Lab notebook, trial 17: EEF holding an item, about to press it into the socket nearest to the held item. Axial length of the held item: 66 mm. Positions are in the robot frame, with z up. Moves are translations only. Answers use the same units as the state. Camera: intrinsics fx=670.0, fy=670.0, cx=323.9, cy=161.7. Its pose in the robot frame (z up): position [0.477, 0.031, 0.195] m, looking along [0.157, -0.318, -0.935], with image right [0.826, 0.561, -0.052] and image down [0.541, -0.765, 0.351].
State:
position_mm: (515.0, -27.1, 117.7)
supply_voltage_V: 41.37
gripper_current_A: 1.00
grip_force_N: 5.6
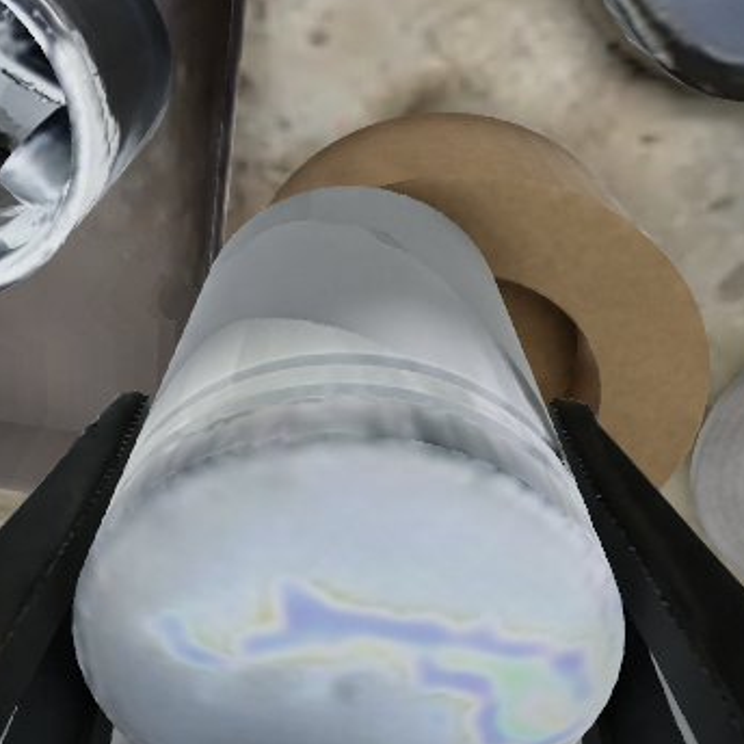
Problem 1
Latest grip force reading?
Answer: 5.6 N

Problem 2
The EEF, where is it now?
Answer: (515.0, -27.1, 117.7)

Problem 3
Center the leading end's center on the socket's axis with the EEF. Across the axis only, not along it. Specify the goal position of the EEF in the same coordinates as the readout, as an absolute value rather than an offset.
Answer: (544.7, -31.3, 117.7)
